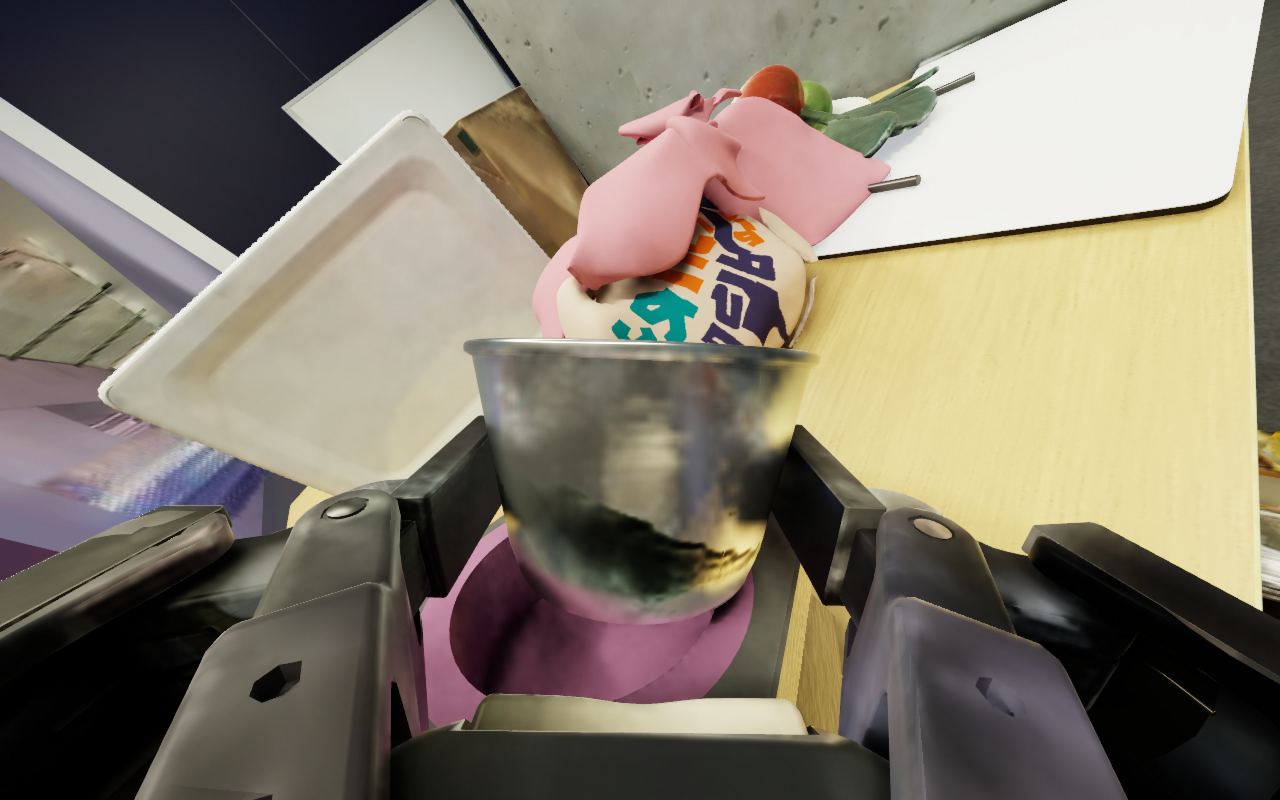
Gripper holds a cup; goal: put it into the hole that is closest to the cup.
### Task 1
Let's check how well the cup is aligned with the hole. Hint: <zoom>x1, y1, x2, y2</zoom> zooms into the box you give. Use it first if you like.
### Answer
<zoom>330, 150, 980, 800</zoom>
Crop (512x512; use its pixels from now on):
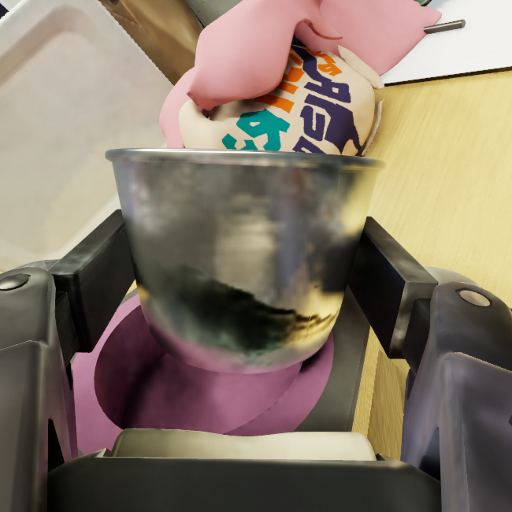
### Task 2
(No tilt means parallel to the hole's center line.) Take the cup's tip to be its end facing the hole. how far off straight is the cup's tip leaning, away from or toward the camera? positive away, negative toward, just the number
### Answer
-10°
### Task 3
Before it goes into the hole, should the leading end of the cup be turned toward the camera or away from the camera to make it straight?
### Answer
away
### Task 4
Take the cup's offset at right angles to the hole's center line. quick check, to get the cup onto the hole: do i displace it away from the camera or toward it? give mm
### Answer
away from the camera, 6.8 mm
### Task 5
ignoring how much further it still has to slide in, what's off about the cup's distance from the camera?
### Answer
it's too close
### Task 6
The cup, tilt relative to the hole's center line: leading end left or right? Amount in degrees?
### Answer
left, 11 degrees
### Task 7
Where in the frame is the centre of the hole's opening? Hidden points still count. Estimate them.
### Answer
(204, 331)
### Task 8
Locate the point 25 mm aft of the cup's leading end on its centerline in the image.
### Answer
(242, 243)
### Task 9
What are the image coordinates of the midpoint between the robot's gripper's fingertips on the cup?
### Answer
(242, 231)
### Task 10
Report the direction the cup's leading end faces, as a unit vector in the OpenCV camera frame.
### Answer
[-0.04, 0.99, 0.09]
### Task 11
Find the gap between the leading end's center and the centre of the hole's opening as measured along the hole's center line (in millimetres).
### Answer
7.9 mm
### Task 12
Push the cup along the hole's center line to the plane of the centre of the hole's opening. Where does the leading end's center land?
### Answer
(242, 337)
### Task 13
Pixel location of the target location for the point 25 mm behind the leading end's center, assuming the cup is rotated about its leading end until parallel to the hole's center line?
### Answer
(229, 249)
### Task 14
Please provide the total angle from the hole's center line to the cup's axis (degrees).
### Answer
14 degrees
